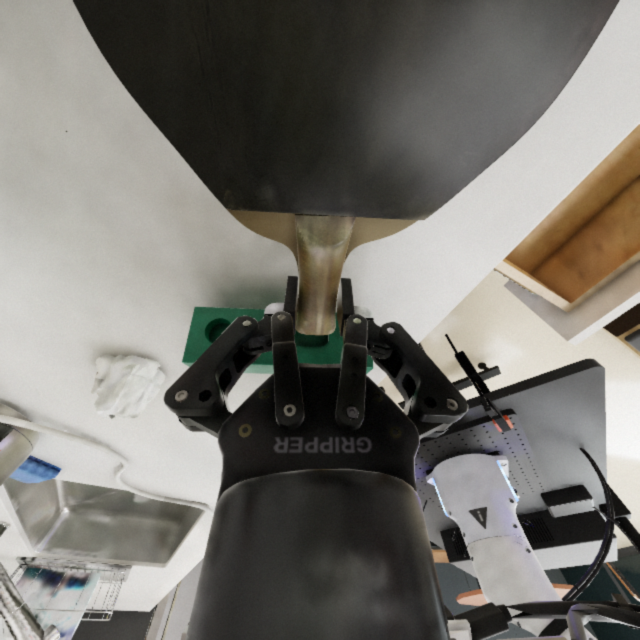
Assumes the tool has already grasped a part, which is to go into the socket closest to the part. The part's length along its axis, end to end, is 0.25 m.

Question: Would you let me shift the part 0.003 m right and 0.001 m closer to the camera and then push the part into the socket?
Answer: Not yet. That move goes the wrong way. Swing the part's tail end 11.8° closer to the camera, pivoting on its leading end. Move the part 0.003 m left and 0.001 m closer to the camera. Then slide it straight in.

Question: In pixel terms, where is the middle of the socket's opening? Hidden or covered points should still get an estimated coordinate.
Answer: (309,334)

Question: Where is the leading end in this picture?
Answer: (314,324)

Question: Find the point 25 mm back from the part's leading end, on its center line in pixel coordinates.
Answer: (316,305)

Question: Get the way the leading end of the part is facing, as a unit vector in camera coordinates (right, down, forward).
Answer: [-0.08, 0.58, 0.81]

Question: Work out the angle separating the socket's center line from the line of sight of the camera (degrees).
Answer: 20.4

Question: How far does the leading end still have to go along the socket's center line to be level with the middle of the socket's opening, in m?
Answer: 0.021 m

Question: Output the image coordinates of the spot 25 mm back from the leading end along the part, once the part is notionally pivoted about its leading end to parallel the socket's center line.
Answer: (315,311)

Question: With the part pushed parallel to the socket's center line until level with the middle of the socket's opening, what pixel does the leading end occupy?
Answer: (313,333)

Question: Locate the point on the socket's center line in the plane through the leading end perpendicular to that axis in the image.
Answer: (310,325)
